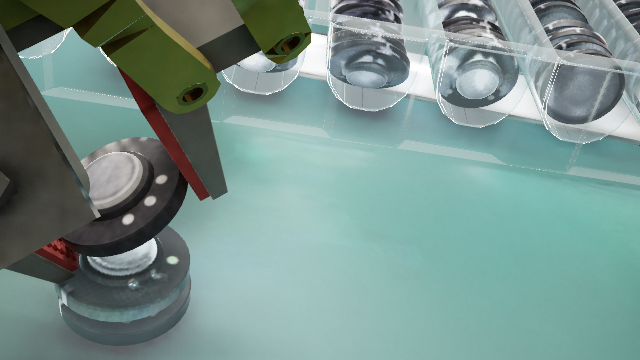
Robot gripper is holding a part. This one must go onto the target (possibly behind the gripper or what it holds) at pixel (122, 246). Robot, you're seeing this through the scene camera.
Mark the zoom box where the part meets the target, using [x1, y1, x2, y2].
[0, 100, 220, 320]
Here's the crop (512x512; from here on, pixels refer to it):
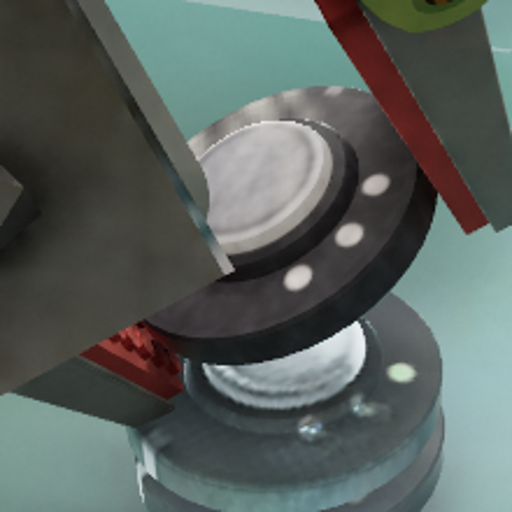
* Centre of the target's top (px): [284, 340]
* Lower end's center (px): [289, 232]
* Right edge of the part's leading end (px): [438, 178]
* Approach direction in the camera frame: [-0.15, 0.78, 0.61]
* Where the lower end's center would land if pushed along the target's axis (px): [292, 309]
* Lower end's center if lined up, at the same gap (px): [280, 262]
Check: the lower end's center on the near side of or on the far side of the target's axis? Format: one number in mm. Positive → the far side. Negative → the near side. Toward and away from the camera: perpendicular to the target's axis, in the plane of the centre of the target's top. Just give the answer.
5.1
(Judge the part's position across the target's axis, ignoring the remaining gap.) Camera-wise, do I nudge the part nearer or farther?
nearer
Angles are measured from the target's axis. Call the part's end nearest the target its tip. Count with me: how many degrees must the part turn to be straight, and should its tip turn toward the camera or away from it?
6 degrees, toward the camera.
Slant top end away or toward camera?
away
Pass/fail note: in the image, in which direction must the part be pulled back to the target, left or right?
Left
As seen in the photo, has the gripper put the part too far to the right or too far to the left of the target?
It has put it too far to the right.
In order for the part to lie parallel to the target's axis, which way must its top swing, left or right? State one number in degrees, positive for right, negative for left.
25
